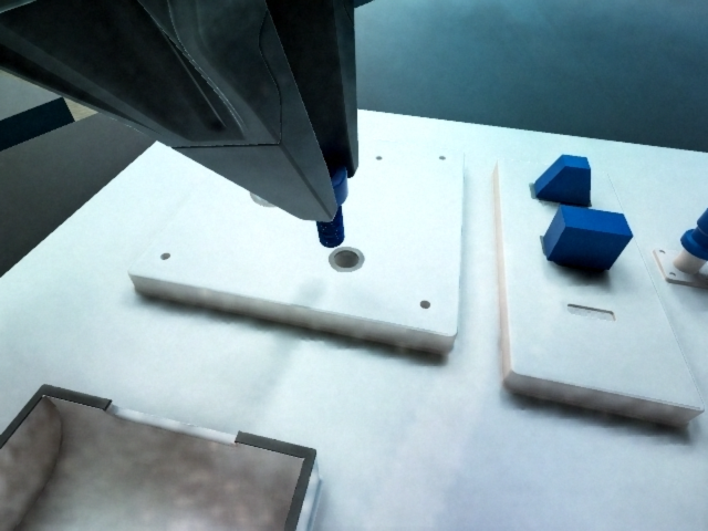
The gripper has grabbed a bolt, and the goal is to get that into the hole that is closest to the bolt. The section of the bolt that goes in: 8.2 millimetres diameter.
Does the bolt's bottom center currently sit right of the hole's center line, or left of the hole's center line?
left

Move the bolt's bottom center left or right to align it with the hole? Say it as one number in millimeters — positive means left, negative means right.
-4.8

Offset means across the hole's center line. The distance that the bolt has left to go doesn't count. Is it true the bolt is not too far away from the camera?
Yes

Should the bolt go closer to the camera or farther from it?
Farther

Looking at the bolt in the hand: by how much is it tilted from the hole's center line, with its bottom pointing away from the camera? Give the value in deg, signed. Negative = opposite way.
12

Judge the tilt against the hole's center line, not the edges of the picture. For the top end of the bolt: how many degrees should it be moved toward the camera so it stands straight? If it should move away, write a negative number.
-12°
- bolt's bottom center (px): [331, 237]
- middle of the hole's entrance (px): [346, 259]
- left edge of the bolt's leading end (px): [318, 238]
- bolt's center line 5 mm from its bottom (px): [330, 228]
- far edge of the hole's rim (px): [346, 250]
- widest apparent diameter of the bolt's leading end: 26 px
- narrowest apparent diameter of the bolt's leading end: 21 px
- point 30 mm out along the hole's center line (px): [347, 187]
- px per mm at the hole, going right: 2.9
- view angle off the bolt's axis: 36°
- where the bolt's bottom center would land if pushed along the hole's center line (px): [332, 267]
